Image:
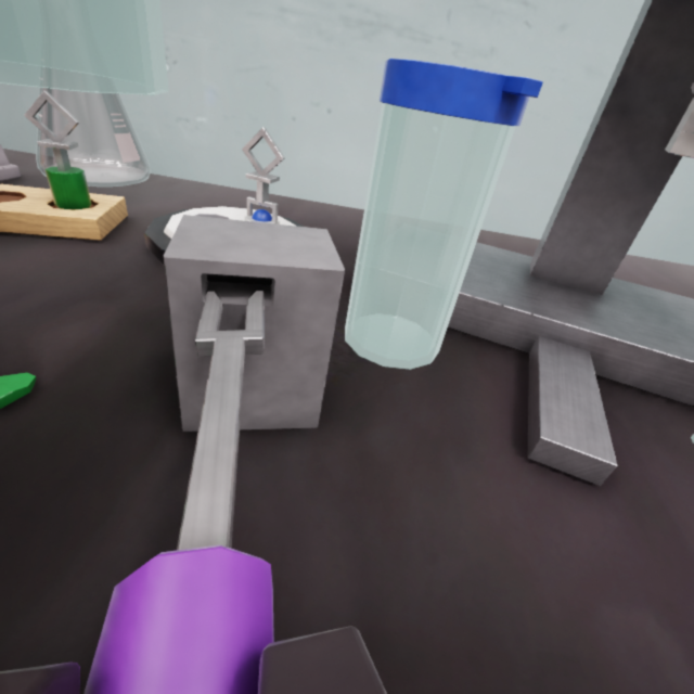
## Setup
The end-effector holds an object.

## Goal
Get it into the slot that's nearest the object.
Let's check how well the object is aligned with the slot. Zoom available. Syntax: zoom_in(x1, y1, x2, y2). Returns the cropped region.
zoom_in(130, 210, 360, 440)
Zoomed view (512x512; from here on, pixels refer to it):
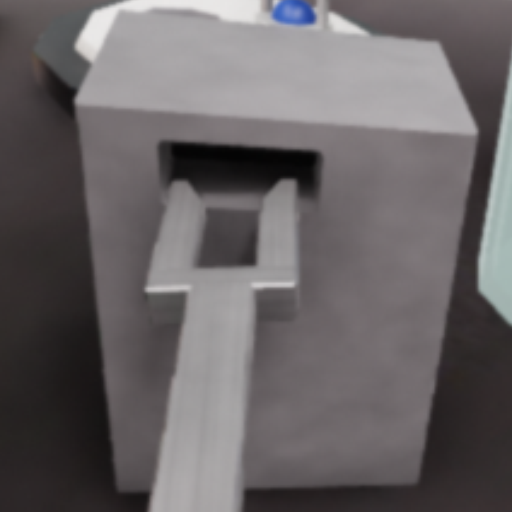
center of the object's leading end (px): (236, 194)
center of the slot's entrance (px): (242, 178)
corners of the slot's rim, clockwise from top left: (157, 140), (323, 151), (319, 213), (160, 205)
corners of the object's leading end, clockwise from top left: (170, 179), (297, 177), (298, 208), (175, 211)
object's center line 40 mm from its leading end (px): (207, 436)
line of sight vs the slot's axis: 27 degrees
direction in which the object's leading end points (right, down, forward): [-0.17, -0.58, 0.80]

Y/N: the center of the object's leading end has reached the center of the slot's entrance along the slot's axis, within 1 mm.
yes
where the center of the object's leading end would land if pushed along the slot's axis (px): (236, 191)
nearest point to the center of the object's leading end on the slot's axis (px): (241, 181)

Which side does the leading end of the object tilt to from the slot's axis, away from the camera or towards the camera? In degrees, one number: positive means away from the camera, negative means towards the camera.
0

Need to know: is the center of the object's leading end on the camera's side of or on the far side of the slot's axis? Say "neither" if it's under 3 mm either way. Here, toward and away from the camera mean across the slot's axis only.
neither

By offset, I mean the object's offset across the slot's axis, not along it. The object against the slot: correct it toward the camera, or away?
toward the camera

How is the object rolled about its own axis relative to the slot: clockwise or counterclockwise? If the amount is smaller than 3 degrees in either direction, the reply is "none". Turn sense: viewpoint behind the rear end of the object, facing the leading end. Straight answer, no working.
counterclockwise

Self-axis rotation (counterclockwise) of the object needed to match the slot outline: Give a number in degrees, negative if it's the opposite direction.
-5

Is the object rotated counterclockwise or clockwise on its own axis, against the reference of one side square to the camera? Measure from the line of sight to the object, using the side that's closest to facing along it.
counterclockwise

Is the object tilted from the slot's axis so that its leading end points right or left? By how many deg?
right, 1 degree

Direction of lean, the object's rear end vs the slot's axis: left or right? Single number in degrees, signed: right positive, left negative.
-1
